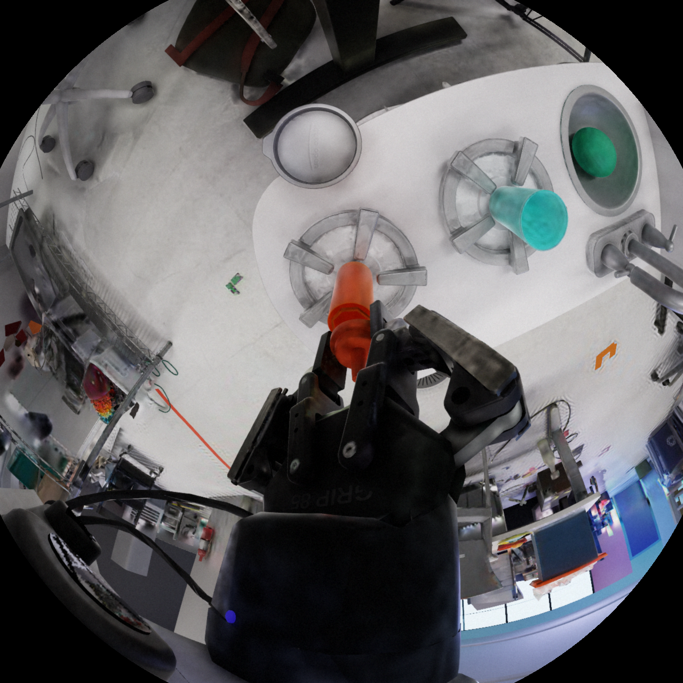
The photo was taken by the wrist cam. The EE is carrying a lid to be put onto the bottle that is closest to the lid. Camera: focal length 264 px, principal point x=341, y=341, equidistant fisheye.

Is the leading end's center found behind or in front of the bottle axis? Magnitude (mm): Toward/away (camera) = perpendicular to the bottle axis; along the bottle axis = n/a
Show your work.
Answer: Leading end at x=358, y=340, bottle at x=351, y=326
Gap along the axis ≈ 27.0 mm
Pushed straight on, it lands at x=359, y=317
Its miss has a component of 8.9 px toward the viewer
Scale that way ≈ 1.18 px/mm
Offset = 8.9 / 1.18 = 7.5 mm
Answer: in front, 7.5 mm

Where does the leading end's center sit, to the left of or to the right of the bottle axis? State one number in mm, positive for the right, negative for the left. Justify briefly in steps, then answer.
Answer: Leading end at x=358, y=340, bottle at x=351, y=326
Gap along the axis ≈ 27.0 mm
Pushed straight on, it lands at x=359, y=317
Its miss has a component of 7.7 px to the right
Scale that way ≈ 1.41 px/mm
Offset = 7.7 / 1.41 = 5.5 mm
Answer: 5.5

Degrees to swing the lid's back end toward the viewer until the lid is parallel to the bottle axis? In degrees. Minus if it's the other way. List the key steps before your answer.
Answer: Leading end at x=358, y=340
20 mm back along its center line: x=358, y=364
If it were straight, that would be at x=358, y=362
The difference has a component of 1.7 px away from the viewer
At about 1.33 px/mm, that's 1.7 / 1.33 = 1.3 mm
Its back end leans asin(1.3 / 20) = 4° that way, so its leading end points toward the viewer
Answer: 4

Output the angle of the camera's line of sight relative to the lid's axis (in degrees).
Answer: 41 degrees

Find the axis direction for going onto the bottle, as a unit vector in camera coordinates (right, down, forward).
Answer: [0.06, -0.60, 0.80]

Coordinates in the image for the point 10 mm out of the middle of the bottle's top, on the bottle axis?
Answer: x=350, y=334
